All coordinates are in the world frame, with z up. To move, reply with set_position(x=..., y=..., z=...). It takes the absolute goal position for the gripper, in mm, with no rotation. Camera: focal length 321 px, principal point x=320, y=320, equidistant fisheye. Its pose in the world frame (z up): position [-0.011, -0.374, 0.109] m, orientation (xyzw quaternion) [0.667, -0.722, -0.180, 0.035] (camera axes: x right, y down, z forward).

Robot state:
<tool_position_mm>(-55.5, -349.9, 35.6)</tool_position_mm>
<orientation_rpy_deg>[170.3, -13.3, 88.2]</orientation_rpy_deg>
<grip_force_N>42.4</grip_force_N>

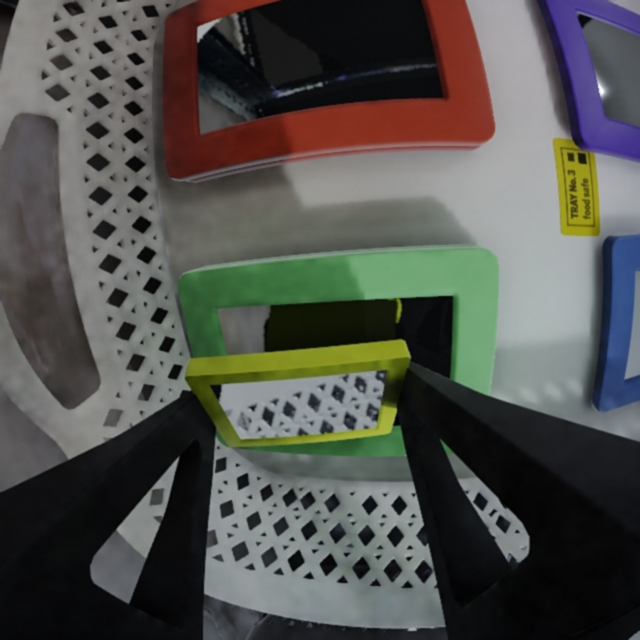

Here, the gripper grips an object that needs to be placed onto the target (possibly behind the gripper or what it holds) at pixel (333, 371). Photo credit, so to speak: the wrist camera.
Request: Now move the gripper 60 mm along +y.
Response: set_position(x=-55.5, y=-289.9, z=35.6)

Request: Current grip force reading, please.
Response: 42.4 N

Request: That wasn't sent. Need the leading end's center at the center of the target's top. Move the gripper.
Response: set_position(x=-56.0, y=-356.5, z=19.9)
